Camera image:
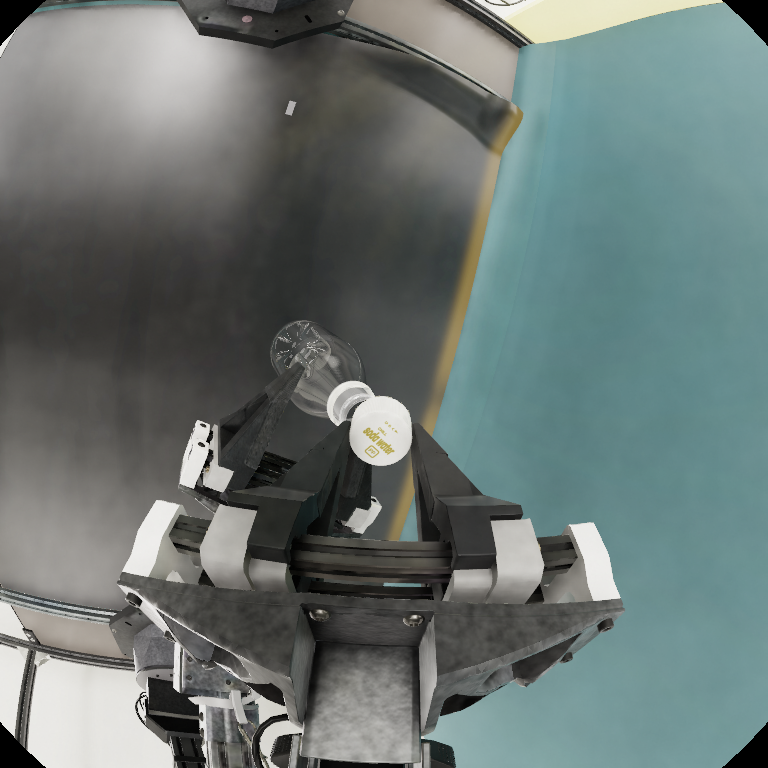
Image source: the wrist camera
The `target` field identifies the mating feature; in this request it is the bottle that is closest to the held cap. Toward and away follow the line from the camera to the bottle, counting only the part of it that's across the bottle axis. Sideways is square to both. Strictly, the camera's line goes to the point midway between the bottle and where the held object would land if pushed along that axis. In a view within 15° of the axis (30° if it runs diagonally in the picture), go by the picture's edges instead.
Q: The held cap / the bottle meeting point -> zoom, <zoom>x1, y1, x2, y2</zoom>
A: <zoom>310, 360, 450, 500</zoom>
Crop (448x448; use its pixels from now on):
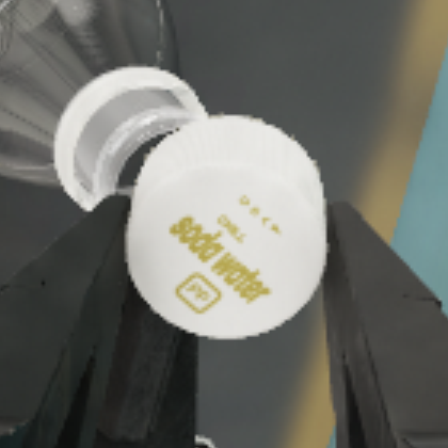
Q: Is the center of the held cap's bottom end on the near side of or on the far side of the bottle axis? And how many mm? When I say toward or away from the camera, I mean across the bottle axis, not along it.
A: 6 mm to the near side
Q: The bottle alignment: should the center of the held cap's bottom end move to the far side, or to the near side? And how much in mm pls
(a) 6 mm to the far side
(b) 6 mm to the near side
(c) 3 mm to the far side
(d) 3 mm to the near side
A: a
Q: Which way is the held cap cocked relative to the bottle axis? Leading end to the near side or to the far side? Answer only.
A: far side
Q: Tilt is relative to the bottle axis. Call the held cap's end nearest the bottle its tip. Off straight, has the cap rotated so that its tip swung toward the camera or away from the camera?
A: Away from the camera
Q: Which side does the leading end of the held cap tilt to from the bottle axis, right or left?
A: right
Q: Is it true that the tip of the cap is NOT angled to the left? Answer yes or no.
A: yes
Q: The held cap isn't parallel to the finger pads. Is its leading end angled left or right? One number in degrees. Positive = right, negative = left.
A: 0.3
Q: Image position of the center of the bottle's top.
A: (172, 186)
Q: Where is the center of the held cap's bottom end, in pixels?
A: (229, 202)
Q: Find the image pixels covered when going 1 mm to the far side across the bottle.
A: 4.7
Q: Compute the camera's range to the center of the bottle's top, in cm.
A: 20.5 cm
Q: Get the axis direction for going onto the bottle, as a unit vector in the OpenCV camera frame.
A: [-0.42, -0.30, 0.86]
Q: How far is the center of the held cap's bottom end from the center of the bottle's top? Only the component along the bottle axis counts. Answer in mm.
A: 25 mm
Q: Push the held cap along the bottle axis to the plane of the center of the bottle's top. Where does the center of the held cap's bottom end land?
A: (172, 147)
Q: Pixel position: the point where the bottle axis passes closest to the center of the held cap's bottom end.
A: (228, 245)
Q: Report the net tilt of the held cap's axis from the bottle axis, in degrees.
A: 25.9
